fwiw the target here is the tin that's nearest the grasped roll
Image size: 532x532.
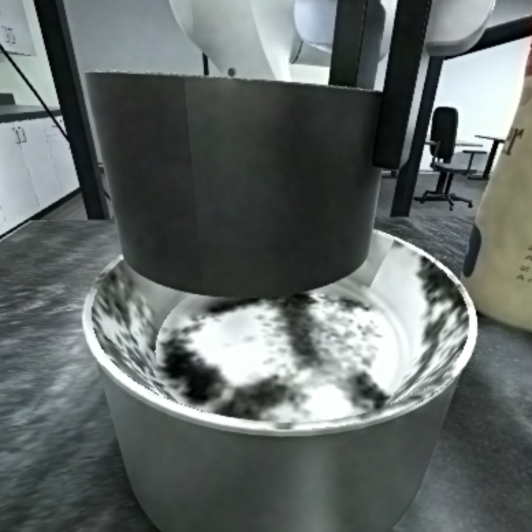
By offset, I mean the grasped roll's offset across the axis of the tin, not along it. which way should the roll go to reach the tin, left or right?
right
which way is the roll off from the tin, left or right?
left
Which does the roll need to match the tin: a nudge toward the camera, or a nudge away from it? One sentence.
It needs a nudge toward the camera.
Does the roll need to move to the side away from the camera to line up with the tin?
No
